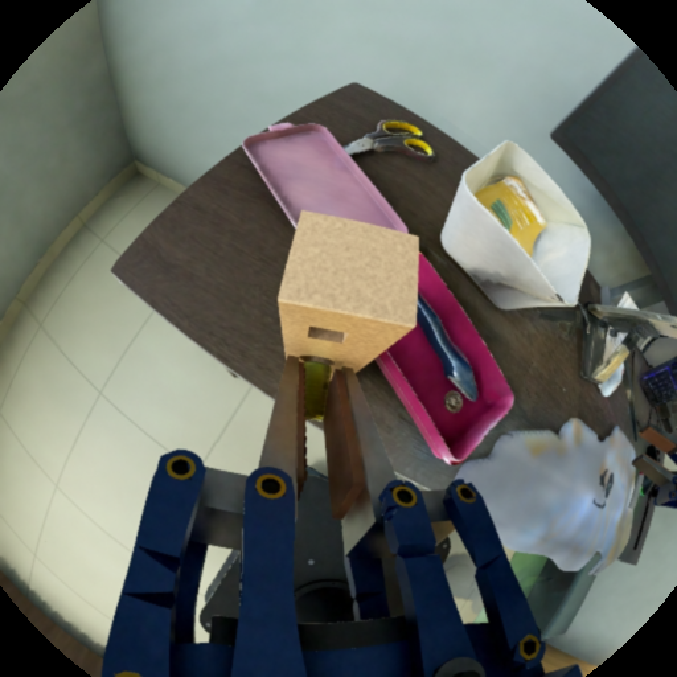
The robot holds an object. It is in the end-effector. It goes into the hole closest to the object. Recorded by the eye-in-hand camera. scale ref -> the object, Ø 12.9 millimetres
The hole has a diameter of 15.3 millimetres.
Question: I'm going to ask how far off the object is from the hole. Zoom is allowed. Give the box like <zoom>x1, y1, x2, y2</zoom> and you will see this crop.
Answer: <zoom>260, 310, 400, 450</zoom>
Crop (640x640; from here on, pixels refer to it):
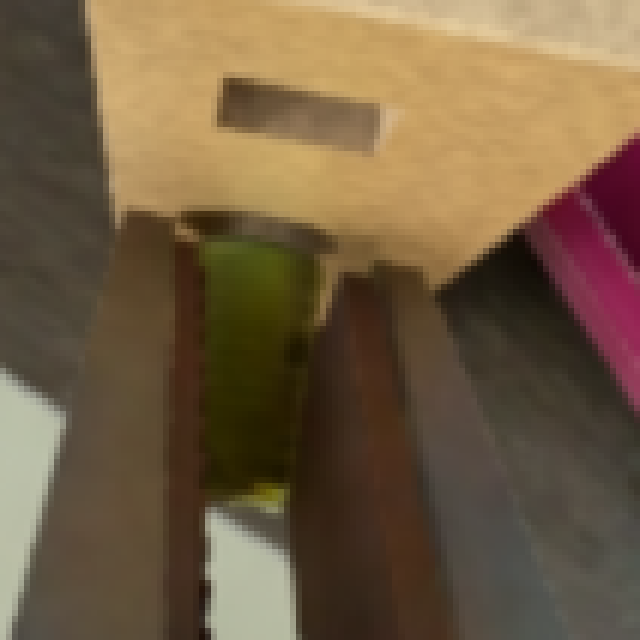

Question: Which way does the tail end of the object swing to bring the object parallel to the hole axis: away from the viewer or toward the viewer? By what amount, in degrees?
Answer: away, 1°

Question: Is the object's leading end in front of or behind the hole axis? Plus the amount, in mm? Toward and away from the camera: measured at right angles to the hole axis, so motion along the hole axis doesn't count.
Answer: Hard to tell from this view: probably between 7 mm in front and 4 mm behind. A closer look or another angle would help.

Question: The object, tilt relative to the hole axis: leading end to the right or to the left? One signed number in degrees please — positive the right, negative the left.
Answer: 0

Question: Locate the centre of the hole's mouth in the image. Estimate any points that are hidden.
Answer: (259, 233)

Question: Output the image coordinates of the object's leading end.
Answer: (257, 251)

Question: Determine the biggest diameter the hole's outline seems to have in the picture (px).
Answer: 170 px

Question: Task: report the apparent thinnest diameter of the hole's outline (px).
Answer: 36 px

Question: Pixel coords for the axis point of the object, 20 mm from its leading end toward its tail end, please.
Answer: (222, 470)

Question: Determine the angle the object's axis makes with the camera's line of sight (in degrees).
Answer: 78°

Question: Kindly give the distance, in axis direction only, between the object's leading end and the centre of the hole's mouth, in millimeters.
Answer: 1 mm

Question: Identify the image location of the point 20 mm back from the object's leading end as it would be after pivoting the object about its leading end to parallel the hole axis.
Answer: (221, 470)

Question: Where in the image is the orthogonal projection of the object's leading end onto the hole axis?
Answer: (257, 247)

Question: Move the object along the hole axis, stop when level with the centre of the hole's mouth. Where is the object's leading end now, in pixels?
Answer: (260, 237)
